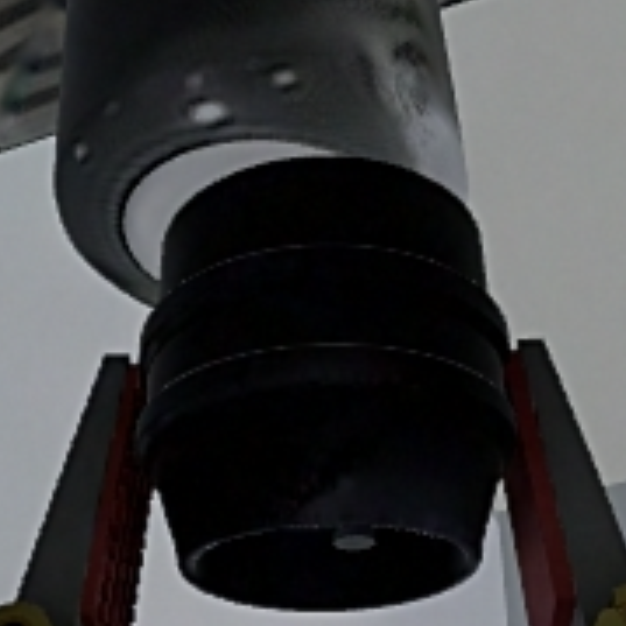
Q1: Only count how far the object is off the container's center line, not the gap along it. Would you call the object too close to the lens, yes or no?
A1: No
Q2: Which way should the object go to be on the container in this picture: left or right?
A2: left
